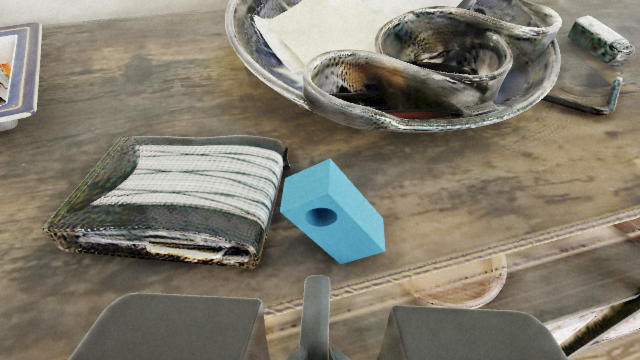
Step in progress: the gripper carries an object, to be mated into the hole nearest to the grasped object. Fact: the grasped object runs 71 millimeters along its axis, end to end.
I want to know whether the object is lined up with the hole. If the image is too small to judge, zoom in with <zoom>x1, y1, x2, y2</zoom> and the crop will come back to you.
<zoom>200, 130, 430, 360</zoom>
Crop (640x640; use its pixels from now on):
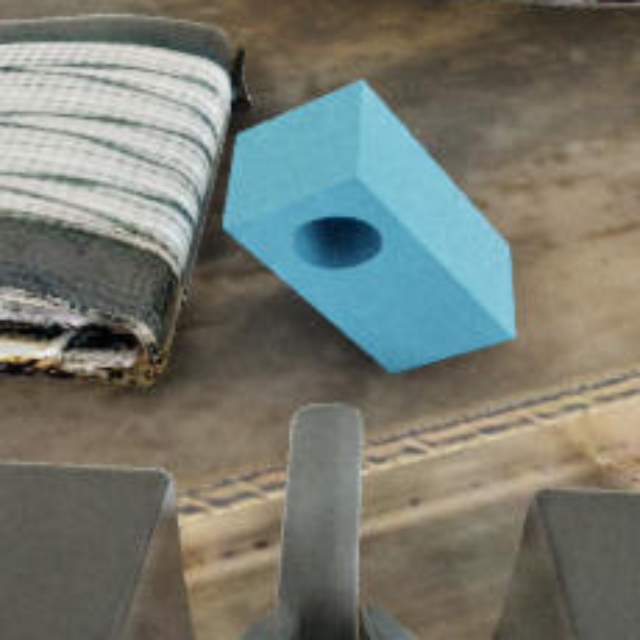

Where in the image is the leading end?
(327, 410)

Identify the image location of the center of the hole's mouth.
(336, 243)

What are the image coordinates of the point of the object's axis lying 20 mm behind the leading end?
(320, 541)

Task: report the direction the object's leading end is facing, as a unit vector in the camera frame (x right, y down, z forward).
[0.05, -0.83, 0.55]

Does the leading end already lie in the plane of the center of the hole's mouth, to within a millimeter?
No

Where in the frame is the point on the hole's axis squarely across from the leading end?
(326, 389)

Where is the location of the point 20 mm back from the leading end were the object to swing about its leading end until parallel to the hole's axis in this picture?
(320, 534)

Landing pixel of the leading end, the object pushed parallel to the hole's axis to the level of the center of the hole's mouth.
(337, 266)

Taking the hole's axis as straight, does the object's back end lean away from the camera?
Yes

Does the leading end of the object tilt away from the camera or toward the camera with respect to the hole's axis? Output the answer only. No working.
Toward

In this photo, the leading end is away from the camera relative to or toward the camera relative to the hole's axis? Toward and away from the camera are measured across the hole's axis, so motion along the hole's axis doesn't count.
Away

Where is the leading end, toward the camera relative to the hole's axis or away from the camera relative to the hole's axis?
Away

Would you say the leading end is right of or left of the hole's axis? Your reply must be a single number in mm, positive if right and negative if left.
0
